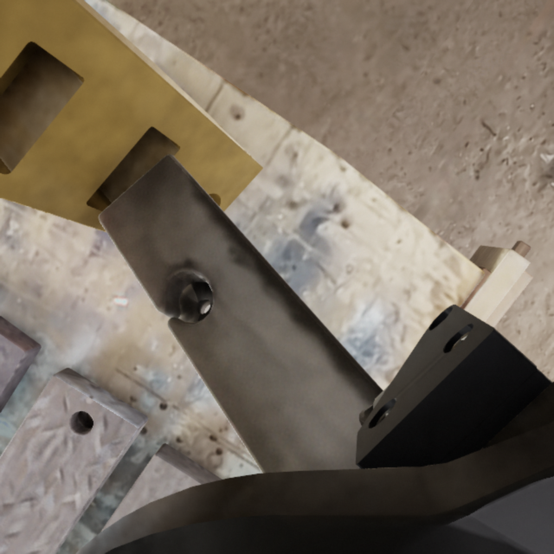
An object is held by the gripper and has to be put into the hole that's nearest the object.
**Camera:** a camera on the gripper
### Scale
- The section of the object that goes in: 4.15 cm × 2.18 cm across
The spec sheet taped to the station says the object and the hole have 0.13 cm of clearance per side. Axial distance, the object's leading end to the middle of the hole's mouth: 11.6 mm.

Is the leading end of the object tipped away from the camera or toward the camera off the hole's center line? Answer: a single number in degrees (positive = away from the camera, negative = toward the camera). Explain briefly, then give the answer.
If it were straight, the object would be seen about 55° from end-on
It's seen about 43° from end-on
Its rear end leans 55 - 43 = 12° toward the camera, so its leading end points away from the camera
Answer: 12
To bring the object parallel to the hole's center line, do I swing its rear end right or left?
right
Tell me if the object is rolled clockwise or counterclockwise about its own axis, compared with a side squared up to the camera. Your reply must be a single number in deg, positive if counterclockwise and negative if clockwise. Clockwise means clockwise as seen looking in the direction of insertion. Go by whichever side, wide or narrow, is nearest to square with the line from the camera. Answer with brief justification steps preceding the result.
Across its leading end, its midline runs from [111, 227] to [179, 165]
Square to the camera, that would run from [107, 224] to [182, 169]
So it's rolled about 8° counterclockwise
Answer: 8
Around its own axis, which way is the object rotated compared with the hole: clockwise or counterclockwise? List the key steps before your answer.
Across its leading end, its midline runs from [111, 227] to [179, 165]
Matched to the hole, that would run from [116, 230] to [175, 162]
So it's rolled about 8° clockwise
Answer: clockwise
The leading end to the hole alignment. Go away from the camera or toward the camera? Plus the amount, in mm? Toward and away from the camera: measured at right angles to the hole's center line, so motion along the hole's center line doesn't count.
toward, 0.5 mm
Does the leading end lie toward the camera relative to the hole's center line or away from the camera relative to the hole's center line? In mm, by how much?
away, 0.5 mm
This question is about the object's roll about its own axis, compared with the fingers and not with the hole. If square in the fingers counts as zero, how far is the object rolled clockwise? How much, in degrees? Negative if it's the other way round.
9
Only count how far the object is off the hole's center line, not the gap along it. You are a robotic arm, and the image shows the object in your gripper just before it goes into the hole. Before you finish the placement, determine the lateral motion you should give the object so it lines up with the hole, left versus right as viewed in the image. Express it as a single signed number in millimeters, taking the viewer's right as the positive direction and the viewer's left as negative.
+2.9 mm
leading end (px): [145, 196]
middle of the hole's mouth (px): [134, 174]
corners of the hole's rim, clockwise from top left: [151, 125], [181, 147], [120, 218], [84, 204]
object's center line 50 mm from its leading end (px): [202, 270]
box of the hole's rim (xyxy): [84, 125, 181, 218]
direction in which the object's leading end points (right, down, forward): [-0.57, -0.64, 0.51]
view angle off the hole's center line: 52 degrees
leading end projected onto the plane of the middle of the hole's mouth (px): [130, 179]
